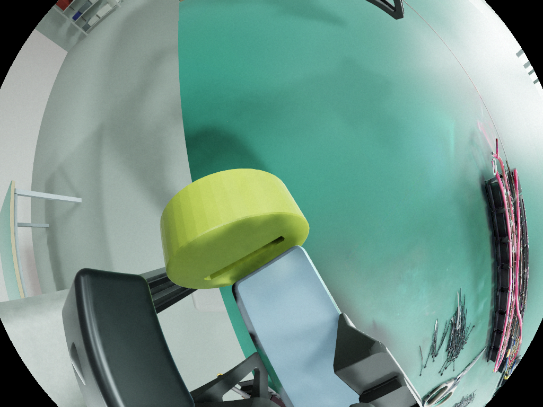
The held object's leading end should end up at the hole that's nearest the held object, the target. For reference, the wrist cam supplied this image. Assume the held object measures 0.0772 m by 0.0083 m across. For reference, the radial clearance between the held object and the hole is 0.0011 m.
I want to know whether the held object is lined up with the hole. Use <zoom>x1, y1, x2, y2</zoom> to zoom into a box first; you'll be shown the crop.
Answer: <zoom>160, 157, 410, 407</zoom>
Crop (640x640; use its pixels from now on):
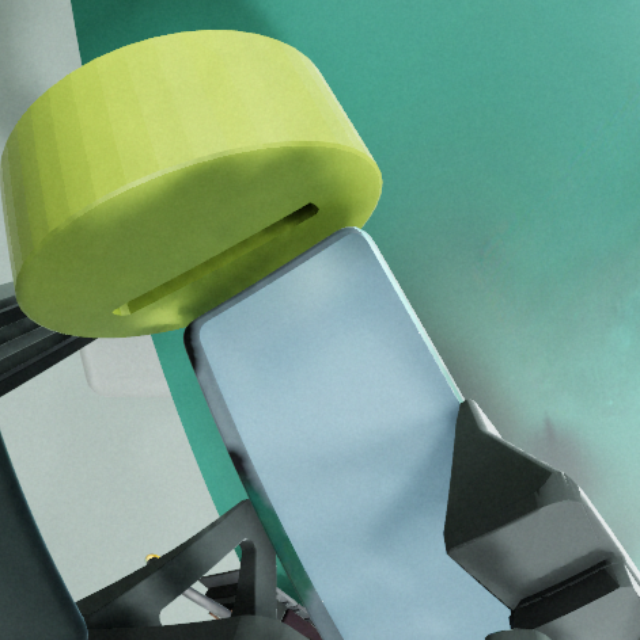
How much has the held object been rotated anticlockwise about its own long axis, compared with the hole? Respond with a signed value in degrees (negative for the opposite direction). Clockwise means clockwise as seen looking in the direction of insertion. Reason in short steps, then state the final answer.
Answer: Across its leading end, its midline runs from (187, 324) to (349, 223)
Matched to the hole, that would run from (180, 323) to (354, 227)
So it's rolled about 8° anticlockwise
=> +8
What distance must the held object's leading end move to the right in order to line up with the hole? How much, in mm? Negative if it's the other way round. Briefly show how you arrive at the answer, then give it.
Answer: Leading end at (263, 279), hole at (209, 266)
Gap along the axis ≈ 7.7 mm
Pushed straight in, it lands at (255, 259)
Its miss has a component of 44.0 px to the right
Scale that way ≈ 3.0 px/mm
Offset = 44.0 / 3.0 = 14.7 mm
=> -14.7
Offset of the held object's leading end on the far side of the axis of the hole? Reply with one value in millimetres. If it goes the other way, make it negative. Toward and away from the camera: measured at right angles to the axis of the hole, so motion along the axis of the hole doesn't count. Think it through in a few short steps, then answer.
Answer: Leading end at (263, 279), hole at (209, 266)
Gap along the axis ≈ 7.7 mm
Pushed straight in, it lands at (255, 259)
Its miss has a component of 10.7 px further from the camera
Scale that way ≈ 1.07 px/mm
Offset = 10.7 / 1.07 = 10.0 mm
=> +10.0
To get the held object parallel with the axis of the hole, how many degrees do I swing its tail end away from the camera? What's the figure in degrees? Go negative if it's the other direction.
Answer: +1
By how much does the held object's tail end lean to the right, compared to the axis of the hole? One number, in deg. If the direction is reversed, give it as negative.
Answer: +1
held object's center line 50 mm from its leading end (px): (328, 414)
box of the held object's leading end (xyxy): [186, 222, 348, 325]
